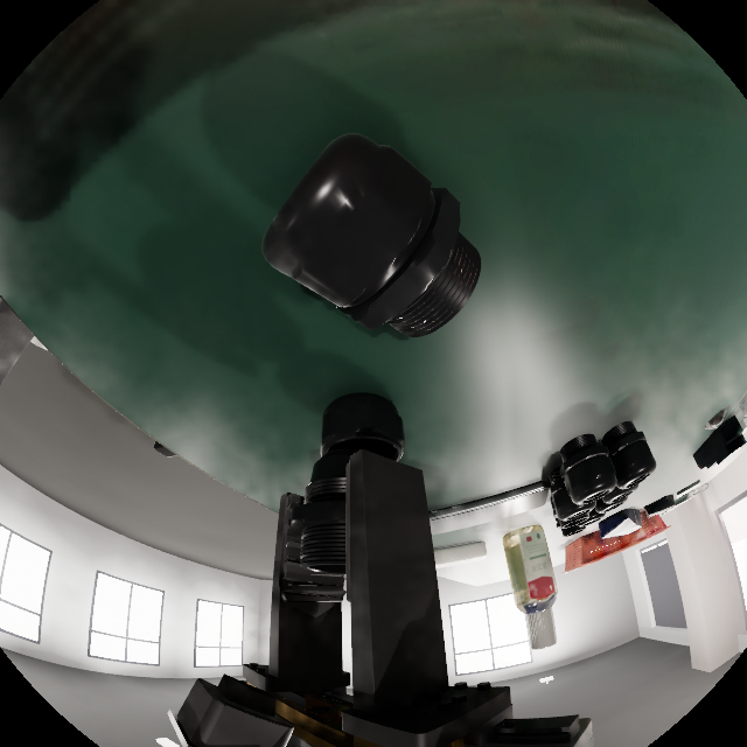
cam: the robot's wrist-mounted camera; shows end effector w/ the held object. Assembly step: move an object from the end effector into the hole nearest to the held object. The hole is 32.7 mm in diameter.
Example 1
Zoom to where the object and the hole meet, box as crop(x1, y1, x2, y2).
crop(200, 380, 470, 650)
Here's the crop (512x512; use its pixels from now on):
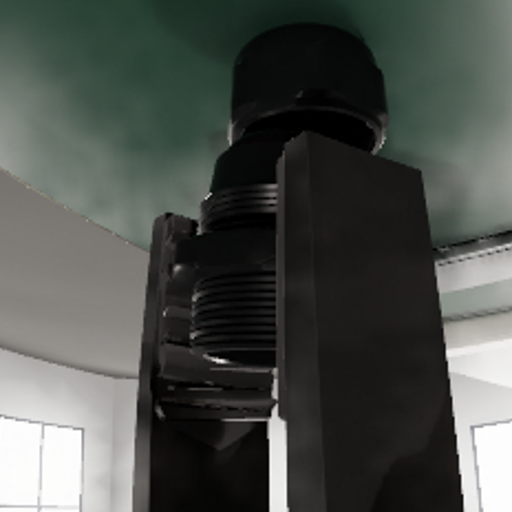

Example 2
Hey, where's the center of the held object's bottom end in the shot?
x=278, y=151

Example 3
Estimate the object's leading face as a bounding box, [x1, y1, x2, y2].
[227, 126, 329, 172]

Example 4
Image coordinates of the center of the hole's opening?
x=307, y=144

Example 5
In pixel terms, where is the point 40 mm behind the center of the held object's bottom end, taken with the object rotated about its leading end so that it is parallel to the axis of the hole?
x=281, y=331

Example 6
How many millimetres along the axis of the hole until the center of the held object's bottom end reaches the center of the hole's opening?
8 mm

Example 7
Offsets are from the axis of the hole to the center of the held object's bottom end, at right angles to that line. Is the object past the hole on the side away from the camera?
No

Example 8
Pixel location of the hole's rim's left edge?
x=239, y=145

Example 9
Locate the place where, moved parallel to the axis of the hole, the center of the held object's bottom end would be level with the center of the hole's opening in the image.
x=278, y=118

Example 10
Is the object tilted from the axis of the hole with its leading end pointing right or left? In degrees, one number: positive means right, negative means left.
1

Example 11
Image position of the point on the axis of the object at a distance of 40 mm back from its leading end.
x=276, y=331

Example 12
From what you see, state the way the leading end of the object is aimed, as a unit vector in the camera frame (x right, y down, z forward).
[-0.03, -0.74, 0.67]

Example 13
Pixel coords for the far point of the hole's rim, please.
x=306, y=172
